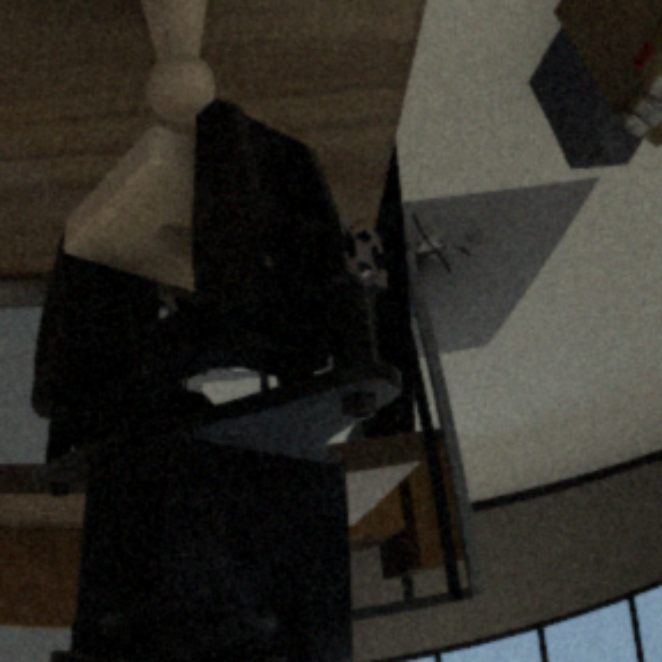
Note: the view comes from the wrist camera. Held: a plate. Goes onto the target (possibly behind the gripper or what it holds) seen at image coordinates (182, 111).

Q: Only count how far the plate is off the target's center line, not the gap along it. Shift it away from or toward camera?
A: Away

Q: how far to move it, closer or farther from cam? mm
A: farther, 6.6 mm

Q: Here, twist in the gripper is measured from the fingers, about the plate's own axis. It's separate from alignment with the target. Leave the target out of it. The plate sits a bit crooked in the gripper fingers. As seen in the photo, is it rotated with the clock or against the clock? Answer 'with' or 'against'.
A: against

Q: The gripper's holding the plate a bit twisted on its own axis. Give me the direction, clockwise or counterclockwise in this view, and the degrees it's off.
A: Counterclockwise, 5.7°

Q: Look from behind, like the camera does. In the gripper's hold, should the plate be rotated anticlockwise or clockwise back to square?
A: It should be rotated clockwise by 5.7 degrees.

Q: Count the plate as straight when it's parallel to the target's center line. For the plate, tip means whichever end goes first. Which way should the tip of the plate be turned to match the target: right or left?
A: Left
